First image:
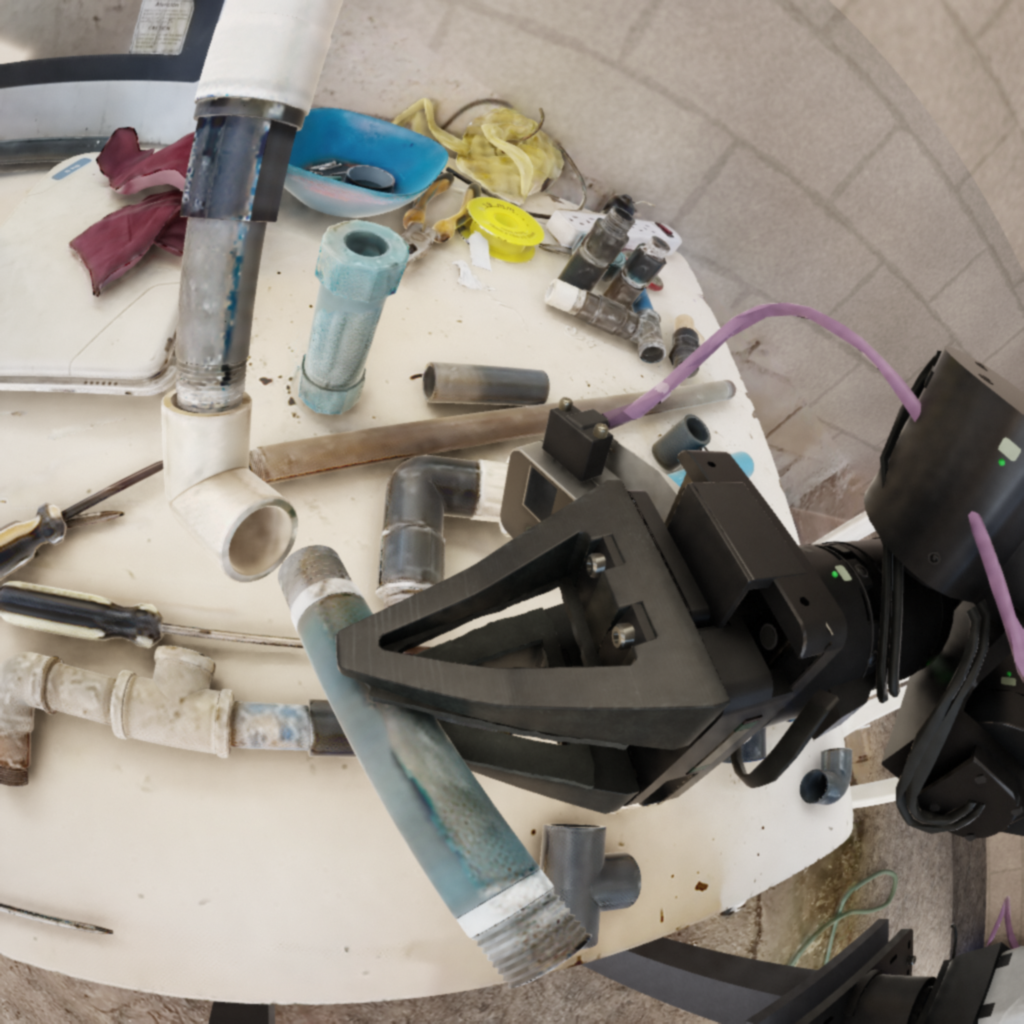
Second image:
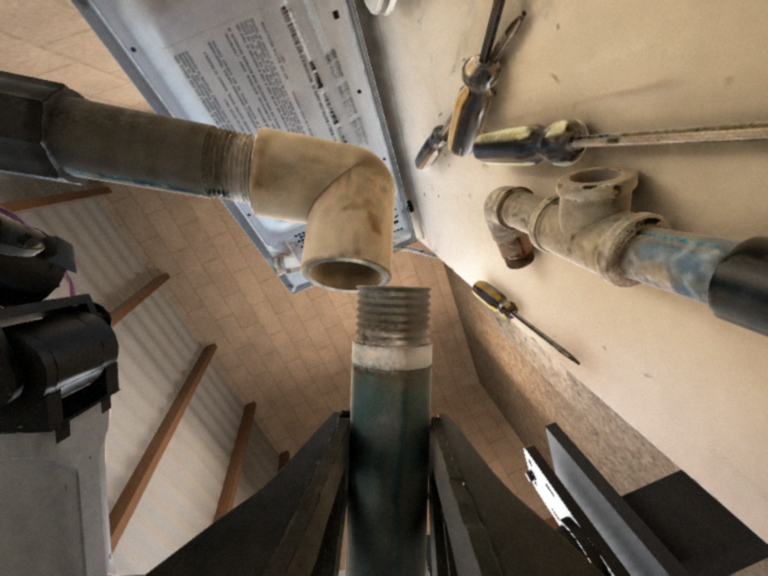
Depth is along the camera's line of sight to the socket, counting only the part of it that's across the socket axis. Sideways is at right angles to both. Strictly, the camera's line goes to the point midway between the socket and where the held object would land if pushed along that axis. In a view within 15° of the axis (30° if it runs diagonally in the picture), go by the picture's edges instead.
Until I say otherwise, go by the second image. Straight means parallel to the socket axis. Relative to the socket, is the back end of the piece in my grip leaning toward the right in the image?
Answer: Yes
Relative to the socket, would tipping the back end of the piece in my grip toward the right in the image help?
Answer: No
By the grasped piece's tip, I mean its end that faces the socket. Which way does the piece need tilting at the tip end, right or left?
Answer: Right
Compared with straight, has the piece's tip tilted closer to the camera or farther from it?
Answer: Closer to the camera.
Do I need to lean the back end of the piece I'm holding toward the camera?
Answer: Yes.
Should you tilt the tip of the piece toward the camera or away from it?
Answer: away
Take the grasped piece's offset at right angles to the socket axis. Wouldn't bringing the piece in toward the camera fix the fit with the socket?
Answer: No
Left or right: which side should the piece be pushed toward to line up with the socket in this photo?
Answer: left
